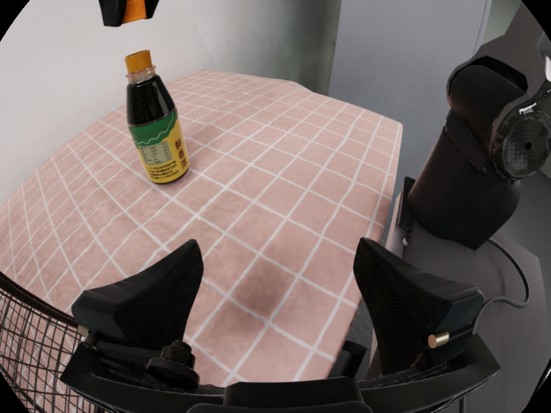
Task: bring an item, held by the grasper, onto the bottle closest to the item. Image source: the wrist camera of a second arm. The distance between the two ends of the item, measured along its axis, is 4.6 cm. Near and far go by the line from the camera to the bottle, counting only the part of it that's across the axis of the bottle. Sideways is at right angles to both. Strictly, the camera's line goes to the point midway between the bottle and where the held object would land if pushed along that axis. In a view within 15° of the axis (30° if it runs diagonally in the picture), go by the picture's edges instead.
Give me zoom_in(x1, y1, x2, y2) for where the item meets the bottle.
zoom_in(80, 0, 180, 100)
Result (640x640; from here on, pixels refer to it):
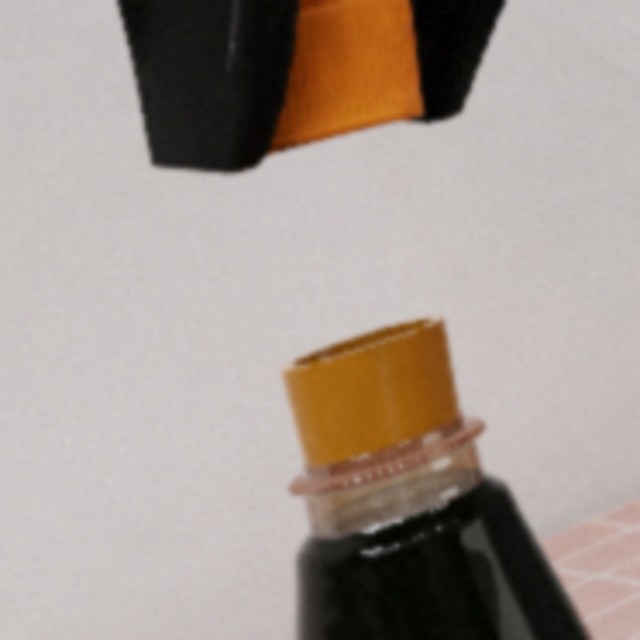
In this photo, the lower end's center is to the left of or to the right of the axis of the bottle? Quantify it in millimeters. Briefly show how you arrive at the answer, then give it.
Lower end at [317, 141], bottle at [361, 341]
Gap along the axis ≈ 32.6 mm
Pushed straight on, it lands at [351, 343]
Its miss has a component of 10.4 px left
Scale that way ≈ 6.84 px/mm
Offset = 10.4 / 6.84 = 1.5 mm
=> left, 1.5 mm
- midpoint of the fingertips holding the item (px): [304, 131]
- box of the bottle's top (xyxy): [279, 315, 444, 370]
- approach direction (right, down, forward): [-0.04, 0.64, 0.76]
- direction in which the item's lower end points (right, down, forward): [-0.09, 0.63, 0.77]
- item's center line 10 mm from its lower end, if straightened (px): [308, 79]
